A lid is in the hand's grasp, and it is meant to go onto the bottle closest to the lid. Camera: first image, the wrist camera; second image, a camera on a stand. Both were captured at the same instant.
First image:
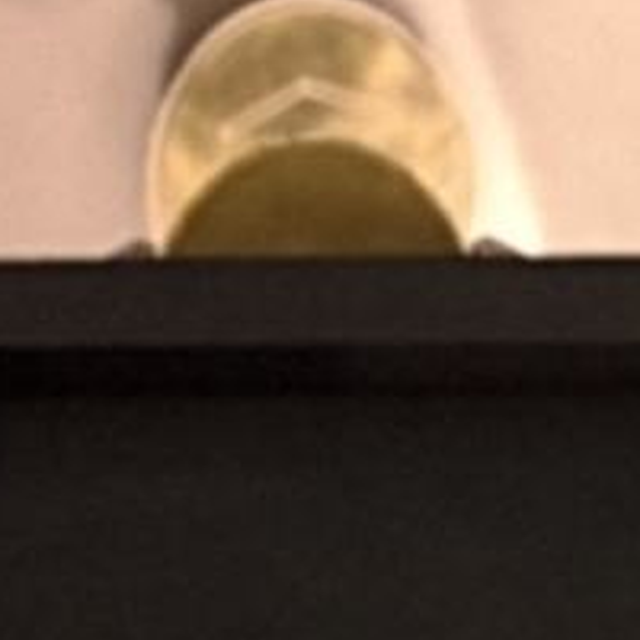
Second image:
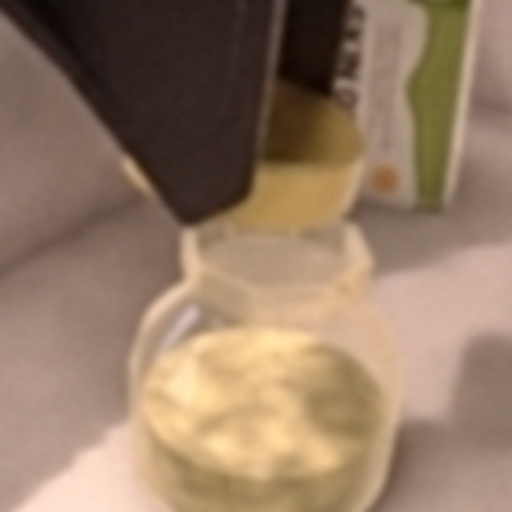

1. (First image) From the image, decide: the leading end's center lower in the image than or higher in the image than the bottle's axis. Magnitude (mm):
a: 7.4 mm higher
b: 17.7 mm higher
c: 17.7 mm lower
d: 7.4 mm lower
d
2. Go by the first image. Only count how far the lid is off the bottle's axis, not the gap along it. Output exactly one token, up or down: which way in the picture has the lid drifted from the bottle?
down
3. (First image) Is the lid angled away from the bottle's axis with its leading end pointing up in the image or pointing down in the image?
Down
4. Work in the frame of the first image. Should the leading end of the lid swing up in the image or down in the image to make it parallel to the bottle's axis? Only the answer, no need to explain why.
Up
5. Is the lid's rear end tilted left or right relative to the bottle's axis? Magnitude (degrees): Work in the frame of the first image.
0°
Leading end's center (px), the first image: [312, 312]
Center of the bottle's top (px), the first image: [318, 218]
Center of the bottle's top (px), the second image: [277, 244]
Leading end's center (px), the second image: [240, 169]
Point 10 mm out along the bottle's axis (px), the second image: [281, 187]
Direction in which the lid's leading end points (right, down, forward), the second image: [-0.14, 0.83, 0.54]
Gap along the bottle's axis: 11.3 mm
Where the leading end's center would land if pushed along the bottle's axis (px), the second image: [236, 232]
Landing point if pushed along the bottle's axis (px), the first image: [310, 284]
